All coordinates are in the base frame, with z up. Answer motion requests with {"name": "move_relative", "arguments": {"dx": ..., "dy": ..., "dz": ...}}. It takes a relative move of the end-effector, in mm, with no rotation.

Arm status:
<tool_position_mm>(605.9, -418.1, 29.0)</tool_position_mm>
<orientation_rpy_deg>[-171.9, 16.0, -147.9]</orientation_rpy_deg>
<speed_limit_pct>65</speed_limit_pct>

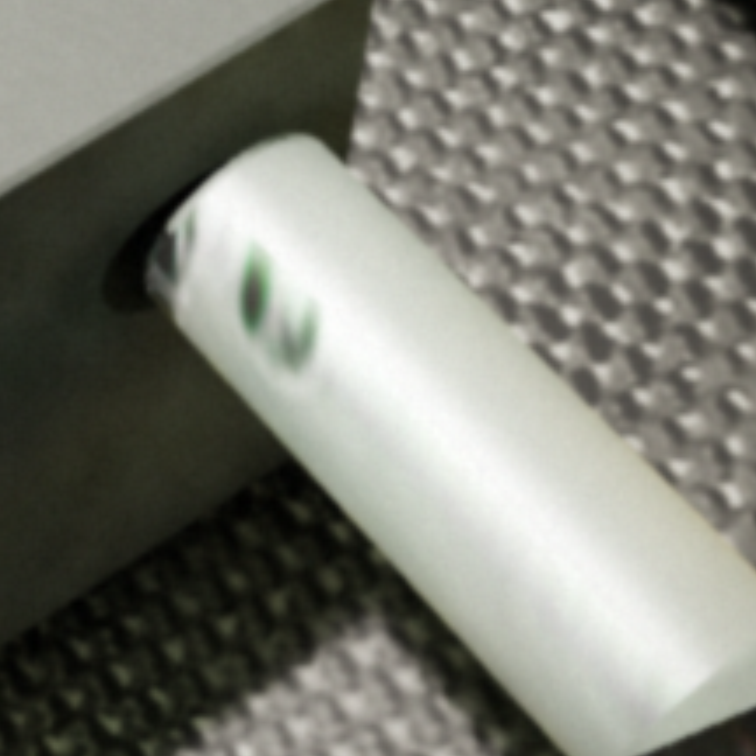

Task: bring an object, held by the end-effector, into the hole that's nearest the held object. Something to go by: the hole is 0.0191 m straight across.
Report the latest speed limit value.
65%
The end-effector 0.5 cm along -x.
{"name": "move_relative", "arguments": {"dx": -5.0, "dy": 0.0, "dz": 0.0}}
